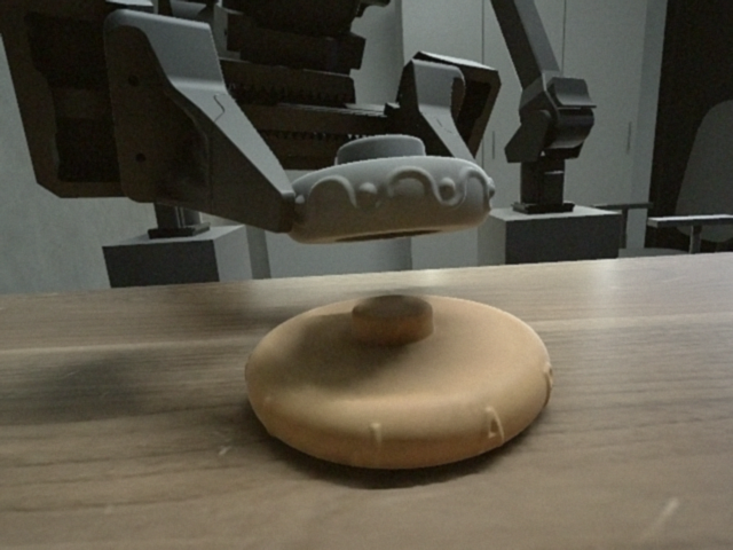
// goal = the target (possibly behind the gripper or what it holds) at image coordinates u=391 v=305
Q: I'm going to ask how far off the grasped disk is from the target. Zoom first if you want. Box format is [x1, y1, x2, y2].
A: [240, 80, 550, 390]
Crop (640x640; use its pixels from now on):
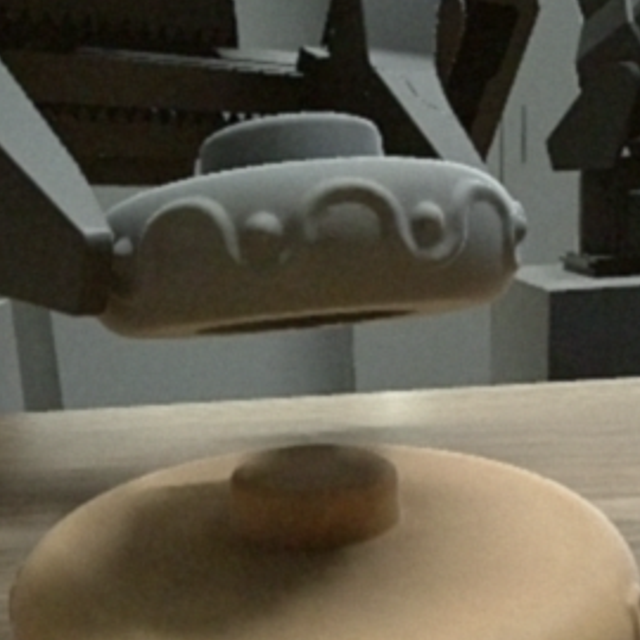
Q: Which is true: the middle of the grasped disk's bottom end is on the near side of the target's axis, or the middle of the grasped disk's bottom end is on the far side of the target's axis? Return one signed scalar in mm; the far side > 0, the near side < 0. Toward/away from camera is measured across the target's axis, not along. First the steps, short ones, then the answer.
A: Bottom at (305,322), target at (312,465)
Gap along the axis ≈ 22.8 mm
Pushed straight on, it lands at (313,473)
Its miss has a component of 8.5 px to the near side
Scale that way ≈ 2.09 px/mm
Offset = 8.5 / 2.09 = 4.1 mm
Answer: -4.1
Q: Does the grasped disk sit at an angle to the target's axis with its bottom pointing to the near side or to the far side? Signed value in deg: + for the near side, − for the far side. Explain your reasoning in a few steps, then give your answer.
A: If it were straight, the grasped disk would be seen about 81° from end-on
It's seen about 93° from end-on
Its back end leans 93 - 81 = 12° to the far side, so its bottom points to the near side
Answer: 12
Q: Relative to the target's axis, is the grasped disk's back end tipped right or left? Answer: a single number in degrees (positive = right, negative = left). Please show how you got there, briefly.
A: Bottom at (305,322)
20 mm back along its center line: (292,182)
If it were straight, that would be at (297,178)
The difference has a component of 5.2 px left
At about 7.15 px/mm, that's 5.2 / 7.15 = 0.7 mm
Its back end leans asin(0.7 / 20) = 2° that way, so its bottom points right
Answer: -2
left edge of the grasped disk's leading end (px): (112,340)
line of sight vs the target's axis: 72°
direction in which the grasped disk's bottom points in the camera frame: [0.09, 1.00, 0.04]
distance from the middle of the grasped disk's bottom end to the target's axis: 4.1 mm
